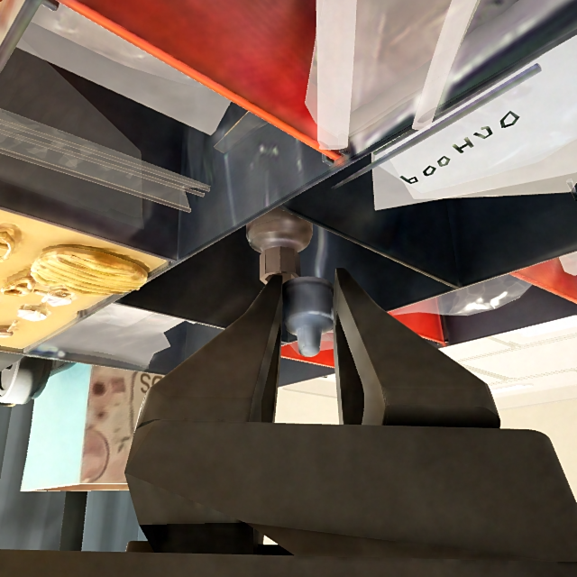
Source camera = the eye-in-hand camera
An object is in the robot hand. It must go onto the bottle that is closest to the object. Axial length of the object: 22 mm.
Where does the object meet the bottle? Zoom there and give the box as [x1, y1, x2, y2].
[210, 240, 380, 410]
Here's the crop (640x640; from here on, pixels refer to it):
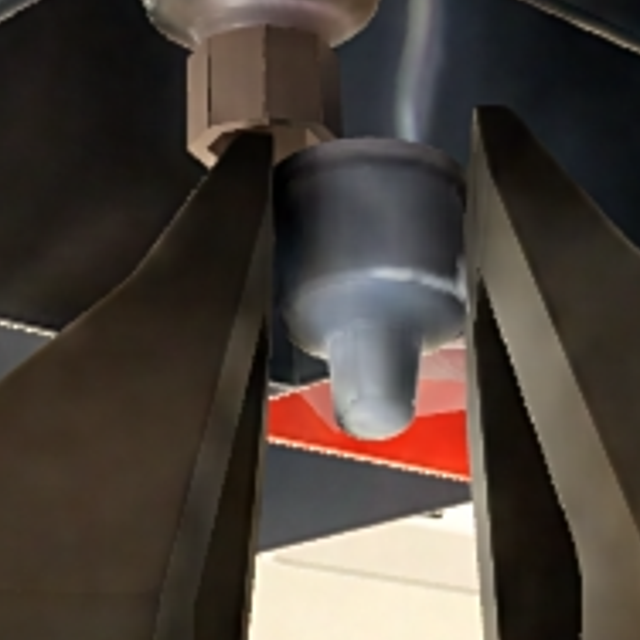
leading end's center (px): [366, 186]
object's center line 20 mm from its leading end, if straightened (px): [377, 418]
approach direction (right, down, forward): [-0.03, -0.93, 0.37]
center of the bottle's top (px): [266, 147]
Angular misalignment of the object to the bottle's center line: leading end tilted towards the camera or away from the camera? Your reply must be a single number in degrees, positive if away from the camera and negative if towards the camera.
8
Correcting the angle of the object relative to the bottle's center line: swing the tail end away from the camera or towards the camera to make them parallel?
away
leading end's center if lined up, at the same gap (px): [267, 183]
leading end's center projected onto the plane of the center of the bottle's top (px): [364, 150]
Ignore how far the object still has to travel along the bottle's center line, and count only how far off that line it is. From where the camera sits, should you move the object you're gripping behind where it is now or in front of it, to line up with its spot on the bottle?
In front
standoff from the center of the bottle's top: 3.2 mm
